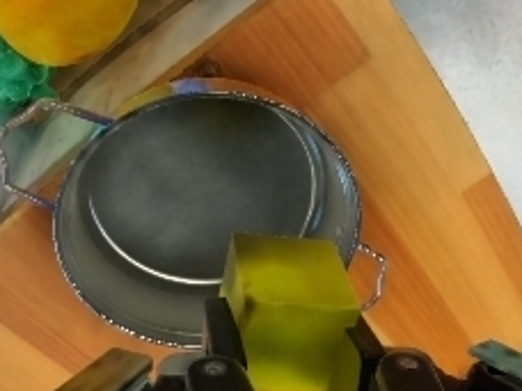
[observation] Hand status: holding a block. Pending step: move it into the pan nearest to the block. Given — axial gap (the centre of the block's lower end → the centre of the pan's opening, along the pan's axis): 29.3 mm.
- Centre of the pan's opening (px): x=209, y=238
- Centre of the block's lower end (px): x=272, y=281
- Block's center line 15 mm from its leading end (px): x=281, y=316
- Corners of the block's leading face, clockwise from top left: x=232, y=230, x=334, y=240, x=306, y=325, x=213, y=319
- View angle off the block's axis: 39.0°
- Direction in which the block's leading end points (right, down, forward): [-0.05, -0.59, 0.81]
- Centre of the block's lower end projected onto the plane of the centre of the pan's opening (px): x=258, y=223
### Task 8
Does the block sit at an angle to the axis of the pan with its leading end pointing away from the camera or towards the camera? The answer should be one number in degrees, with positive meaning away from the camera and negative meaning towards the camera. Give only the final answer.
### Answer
+0.9
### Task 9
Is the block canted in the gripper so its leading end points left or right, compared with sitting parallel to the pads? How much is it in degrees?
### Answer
1.2° left
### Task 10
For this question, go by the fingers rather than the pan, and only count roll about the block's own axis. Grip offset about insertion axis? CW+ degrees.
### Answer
+6.6°
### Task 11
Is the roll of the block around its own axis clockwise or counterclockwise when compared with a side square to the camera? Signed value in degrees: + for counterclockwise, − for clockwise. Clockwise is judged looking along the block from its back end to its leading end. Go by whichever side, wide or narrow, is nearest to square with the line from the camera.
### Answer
-23.8
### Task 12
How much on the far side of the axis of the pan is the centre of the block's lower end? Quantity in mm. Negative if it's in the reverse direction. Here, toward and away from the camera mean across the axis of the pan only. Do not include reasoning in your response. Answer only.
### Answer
-2.4
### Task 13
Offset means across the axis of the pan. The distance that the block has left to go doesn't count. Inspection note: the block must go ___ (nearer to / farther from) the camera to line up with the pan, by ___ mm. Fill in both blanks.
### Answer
Farther from, 2.4 mm
